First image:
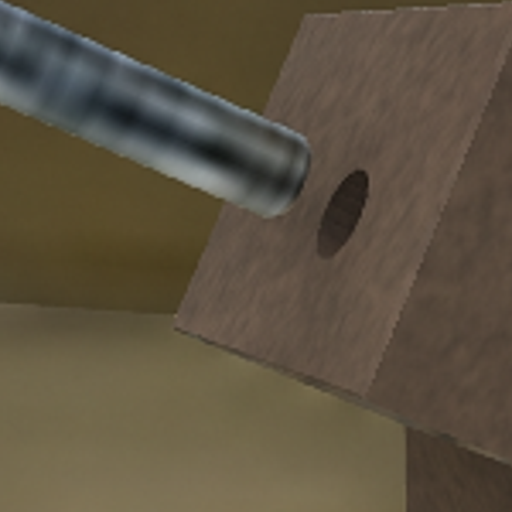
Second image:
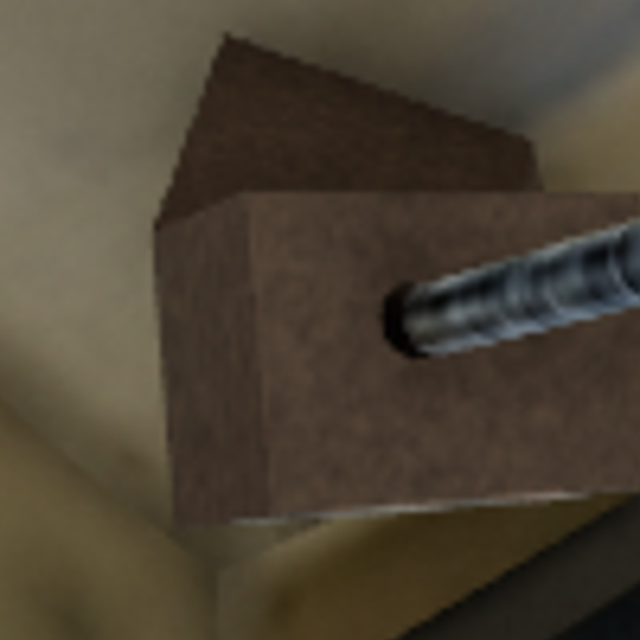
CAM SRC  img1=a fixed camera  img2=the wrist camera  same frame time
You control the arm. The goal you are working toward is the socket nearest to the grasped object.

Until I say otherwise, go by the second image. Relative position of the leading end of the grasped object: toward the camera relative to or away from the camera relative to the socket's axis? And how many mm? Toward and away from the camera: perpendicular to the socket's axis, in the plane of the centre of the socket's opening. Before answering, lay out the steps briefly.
The second image: leading end at x=428, y=320, socket at x=415, y=320
The first image: leading end at x=295, y=181, socket at x=342, y=214
Let g be the gap along the axis, d the offset away from the second image's camera, and s the offset downward in the second image
s ≈ 0.4 mm
In the second image it looks 1.4 mm out along the axis: 0.5 g + 0.87 d = 1.4
In the first image it looks 4.9 mm out along the axis: 0.94 g + 0.34 d + 0.11 s = 4.9
Solving: g = 5.8 mm, d = -1.7 mm
So: toward, 1.7 mm
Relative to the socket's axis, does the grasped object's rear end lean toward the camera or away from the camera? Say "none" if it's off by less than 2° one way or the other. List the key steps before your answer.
If it were straight, the grasped object would be seen about 30° from end-on
It's seen about 34° from end-on
Its rear end leans 34 - 30 = 4° away from the camera, so its leading end points toward the camera
So: away
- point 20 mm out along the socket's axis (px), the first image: x=140, y=122
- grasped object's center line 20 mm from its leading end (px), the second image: x=534, y=291
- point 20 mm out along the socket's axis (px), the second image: x=507, y=294
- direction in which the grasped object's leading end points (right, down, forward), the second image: [-0.62, 0.19, 0.76]
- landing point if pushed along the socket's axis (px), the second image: x=403, y=327
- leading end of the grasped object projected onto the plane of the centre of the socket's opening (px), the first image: x=351, y=207
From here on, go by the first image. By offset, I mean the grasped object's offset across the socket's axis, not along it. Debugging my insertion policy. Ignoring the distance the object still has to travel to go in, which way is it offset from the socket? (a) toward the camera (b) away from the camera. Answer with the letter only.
a
